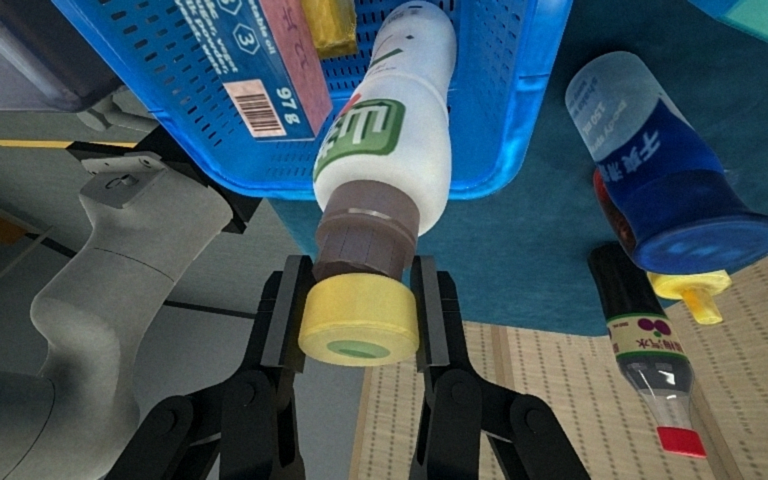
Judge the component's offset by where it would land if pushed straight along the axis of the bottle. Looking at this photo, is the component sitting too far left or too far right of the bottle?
It's sitting too far right.

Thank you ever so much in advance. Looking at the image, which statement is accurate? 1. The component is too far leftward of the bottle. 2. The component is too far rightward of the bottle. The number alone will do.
2

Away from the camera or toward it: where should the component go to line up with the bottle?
Toward it

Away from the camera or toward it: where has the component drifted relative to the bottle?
Away from it

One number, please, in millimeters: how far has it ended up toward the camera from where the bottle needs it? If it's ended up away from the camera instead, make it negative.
-2.9 mm

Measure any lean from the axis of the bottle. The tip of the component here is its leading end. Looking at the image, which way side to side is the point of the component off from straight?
Left

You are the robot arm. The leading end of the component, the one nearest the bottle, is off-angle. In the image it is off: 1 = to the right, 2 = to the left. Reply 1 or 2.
2

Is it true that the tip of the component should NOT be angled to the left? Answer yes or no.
yes

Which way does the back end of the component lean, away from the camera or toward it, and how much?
Toward the camera, 8 degrees.
